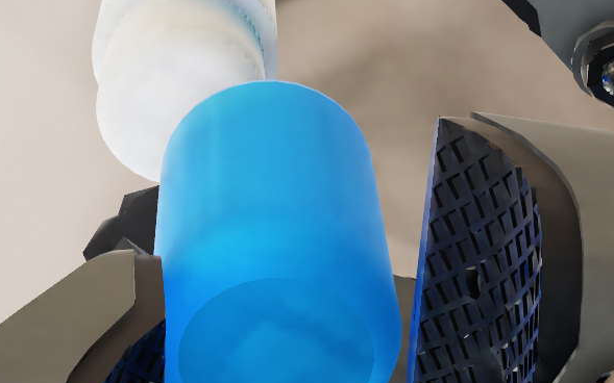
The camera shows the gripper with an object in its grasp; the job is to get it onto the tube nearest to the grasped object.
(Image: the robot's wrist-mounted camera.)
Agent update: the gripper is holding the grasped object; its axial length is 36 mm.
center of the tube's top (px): [181, 115]
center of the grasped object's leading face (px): [267, 175]
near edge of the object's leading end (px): [270, 78]
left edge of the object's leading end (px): [160, 174]
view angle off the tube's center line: 27°
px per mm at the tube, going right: 7.9
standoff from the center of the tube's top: 16.6 mm
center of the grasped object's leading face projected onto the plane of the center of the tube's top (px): [264, 112]

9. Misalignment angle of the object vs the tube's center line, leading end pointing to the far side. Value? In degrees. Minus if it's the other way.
1

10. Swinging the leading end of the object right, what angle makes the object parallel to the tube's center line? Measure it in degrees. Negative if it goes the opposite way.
0

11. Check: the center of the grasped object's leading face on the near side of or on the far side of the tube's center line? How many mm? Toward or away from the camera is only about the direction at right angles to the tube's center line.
0.6 mm to the near side
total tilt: 1°
